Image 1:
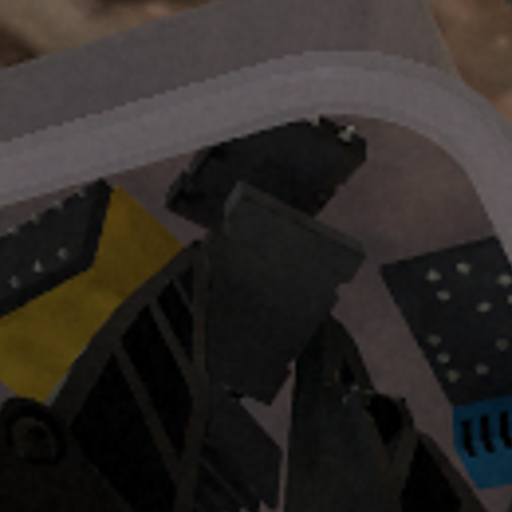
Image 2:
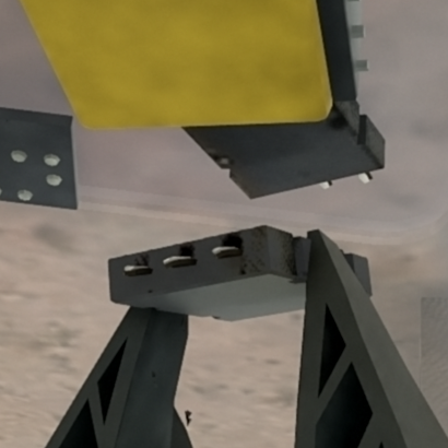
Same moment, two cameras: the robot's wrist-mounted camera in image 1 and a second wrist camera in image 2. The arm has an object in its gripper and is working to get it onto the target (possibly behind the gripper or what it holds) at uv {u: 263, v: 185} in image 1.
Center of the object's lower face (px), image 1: [252, 285]
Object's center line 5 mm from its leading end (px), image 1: [256, 304]
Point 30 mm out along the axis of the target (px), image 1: [242, 344]
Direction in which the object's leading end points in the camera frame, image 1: [-0.12, -0.25, 0.96]
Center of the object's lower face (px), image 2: [243, 257]
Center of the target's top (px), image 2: [269, 132]
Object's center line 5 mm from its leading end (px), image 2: [247, 300]
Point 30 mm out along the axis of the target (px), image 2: [248, 356]
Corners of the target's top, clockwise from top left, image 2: [144, 92], [292, 47], [386, 169], [249, 201]
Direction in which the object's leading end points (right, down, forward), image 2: [-0.08, -0.97, 0.24]
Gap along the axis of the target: 18.2 mm
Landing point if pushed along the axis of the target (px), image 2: [256, 128]
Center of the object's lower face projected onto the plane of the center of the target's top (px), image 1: [264, 194]
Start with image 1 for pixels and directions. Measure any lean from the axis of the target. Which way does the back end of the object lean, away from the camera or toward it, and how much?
Toward the camera, 19 degrees.
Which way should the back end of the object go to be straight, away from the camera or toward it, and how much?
Away from the camera, 19 degrees.
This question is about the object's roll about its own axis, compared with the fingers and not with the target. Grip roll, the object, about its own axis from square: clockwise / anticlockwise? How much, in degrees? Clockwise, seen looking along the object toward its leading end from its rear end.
0°
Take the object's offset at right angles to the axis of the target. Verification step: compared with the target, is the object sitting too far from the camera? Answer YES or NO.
YES
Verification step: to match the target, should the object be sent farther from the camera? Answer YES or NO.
NO
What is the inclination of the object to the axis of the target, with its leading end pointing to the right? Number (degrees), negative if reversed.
-9
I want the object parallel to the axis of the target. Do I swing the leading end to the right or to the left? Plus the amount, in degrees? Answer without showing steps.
Right, 9°
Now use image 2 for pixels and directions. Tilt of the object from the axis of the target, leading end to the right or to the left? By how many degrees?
Left, 11°
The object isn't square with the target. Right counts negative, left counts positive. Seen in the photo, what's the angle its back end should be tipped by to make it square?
11°
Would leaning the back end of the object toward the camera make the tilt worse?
No
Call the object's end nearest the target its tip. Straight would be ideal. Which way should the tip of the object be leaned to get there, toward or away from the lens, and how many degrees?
Away from the lens, 18°
